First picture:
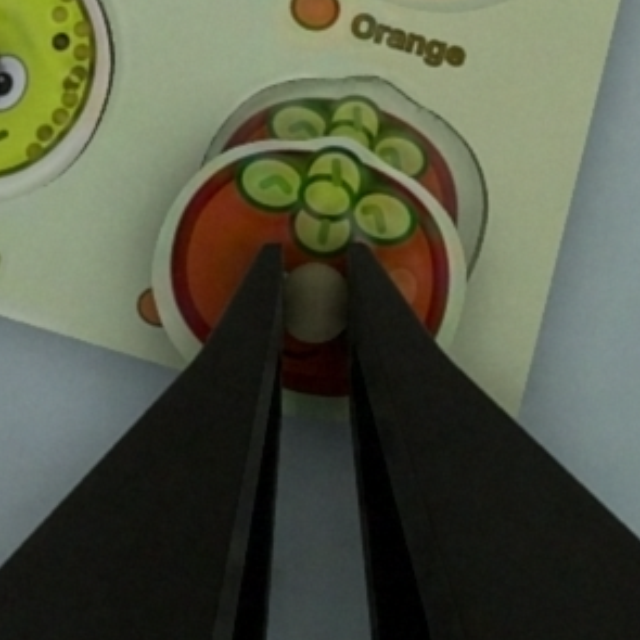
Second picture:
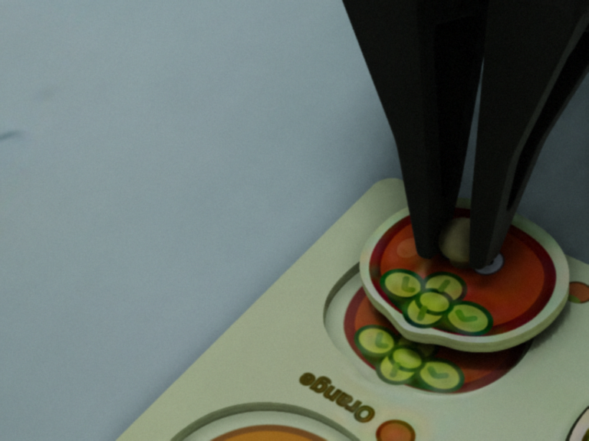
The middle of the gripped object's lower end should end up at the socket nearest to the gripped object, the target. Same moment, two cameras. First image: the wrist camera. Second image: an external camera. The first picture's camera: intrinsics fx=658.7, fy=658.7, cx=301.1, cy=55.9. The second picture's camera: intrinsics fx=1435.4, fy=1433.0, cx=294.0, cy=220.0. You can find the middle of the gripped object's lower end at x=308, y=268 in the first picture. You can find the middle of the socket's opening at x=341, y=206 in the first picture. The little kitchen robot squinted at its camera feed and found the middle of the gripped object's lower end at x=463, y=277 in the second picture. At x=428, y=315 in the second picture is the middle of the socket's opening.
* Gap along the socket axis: 5.6 mm

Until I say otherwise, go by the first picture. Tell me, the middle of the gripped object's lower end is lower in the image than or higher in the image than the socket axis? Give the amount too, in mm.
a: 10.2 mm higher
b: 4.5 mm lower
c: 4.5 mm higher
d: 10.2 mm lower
d
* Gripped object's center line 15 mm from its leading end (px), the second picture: x=460, y=238

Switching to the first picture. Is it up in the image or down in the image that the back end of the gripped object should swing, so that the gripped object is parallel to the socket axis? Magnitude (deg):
0 degrees
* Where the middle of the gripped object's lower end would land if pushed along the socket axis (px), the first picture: x=308, y=262
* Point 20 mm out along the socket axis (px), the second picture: x=423, y=263
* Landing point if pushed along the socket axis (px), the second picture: x=464, y=292
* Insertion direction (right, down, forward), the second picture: [0.14, 0.69, 0.71]
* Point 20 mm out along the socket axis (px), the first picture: x=349, y=221
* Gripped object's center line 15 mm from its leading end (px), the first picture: x=309, y=288
